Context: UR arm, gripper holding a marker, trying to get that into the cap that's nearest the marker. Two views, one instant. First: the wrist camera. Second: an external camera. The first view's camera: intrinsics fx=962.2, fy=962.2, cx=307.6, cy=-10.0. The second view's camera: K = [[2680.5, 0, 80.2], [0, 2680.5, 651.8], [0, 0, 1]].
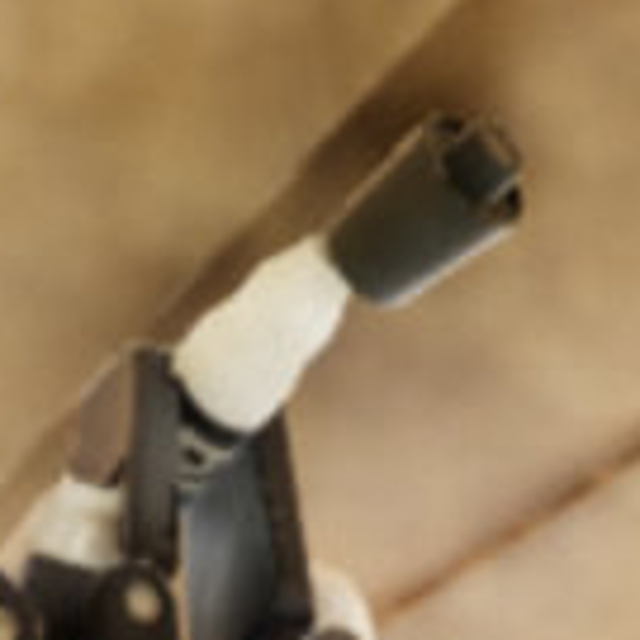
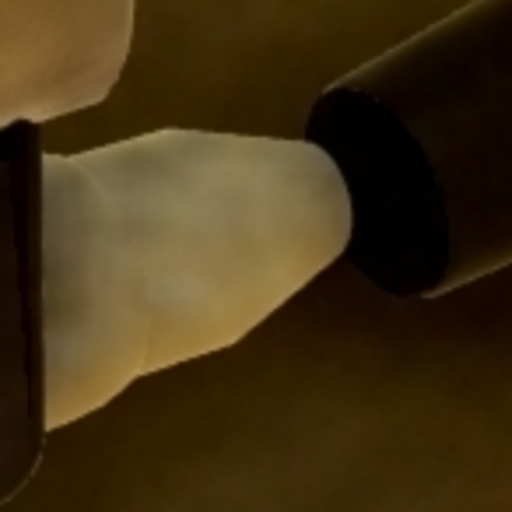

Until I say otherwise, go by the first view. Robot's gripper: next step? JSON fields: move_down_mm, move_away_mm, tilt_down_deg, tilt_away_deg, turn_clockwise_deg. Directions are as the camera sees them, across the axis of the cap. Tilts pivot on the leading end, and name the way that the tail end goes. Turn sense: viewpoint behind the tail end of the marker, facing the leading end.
{"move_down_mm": 3.4, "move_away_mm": 1.7, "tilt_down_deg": -7, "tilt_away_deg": 7, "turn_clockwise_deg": 0}
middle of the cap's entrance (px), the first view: (367,259)
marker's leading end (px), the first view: (335,255)
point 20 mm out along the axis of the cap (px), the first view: (283,329)
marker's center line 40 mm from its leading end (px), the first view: (184,425)
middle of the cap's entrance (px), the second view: (378,192)
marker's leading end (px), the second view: (312,201)
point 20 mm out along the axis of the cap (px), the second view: (131,317)
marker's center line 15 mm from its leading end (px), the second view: (128,259)
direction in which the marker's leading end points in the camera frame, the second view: [0.82, -0.32, 0.47]
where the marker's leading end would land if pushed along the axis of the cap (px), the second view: (344,185)
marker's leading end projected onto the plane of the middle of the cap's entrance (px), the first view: (347,244)
